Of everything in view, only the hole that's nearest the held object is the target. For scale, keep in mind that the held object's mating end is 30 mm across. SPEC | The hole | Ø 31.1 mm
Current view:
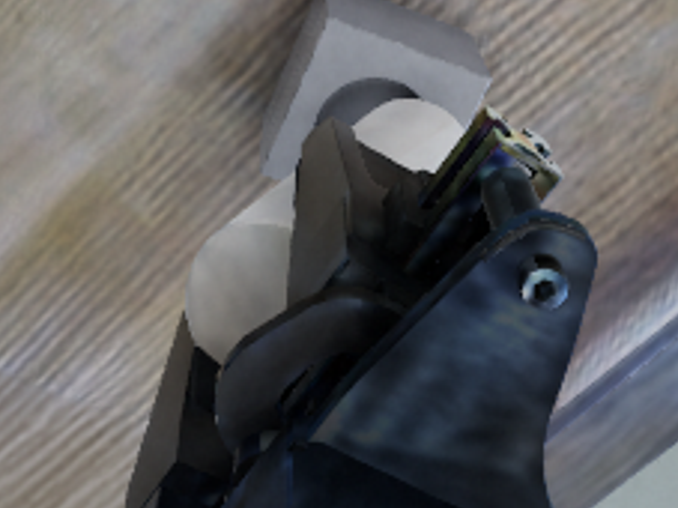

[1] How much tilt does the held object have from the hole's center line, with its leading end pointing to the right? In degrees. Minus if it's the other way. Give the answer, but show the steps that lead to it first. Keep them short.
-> Leading end at (412, 160)
50 mm back along its center line: (350, 228)
If it were straight, that would be at (440, 283)
The difference has a component of 78.1 px to the left
At about 5.21 px/mm, that's 78.1 / 5.21 = 15.0 mm
Its back end leans asin(15.0 / 50) = 17° that way, so its leading end points to the right
Final answer: +17
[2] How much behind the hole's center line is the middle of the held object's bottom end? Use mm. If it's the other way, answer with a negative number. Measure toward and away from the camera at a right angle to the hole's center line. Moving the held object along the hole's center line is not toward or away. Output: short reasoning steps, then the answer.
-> Leading end at (412, 160), hole at (373, 132)
Gap along the axis ≈ 22.5 mm
Pushed straight in, it lands at (402, 119)
Its miss has a component of 7.4 px toward the viewer
Scale that way ≈ 3.47 px/mm
Offset = 7.4 / 3.47 = 2.1 mm
Final answer: -2.1
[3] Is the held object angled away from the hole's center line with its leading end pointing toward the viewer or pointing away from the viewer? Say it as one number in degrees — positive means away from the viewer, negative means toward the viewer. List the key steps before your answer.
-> Leading end at (412, 160)
50 mm back along its center line: (350, 228)
If it were straight, that would be at (440, 283)
The difference has a component of 59.1 px toward the viewer
At about 4.49 px/mm, that's 59.1 / 4.49 = 13.2 mm
Its back end leans asin(13.2 / 50) = 15° that way, so its leading end points away from the viewer
Final answer: +15
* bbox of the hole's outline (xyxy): [314, 77, 432, 185]
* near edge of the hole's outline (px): (362, 78)
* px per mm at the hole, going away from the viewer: 3.5
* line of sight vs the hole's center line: 27°
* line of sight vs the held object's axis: 21°
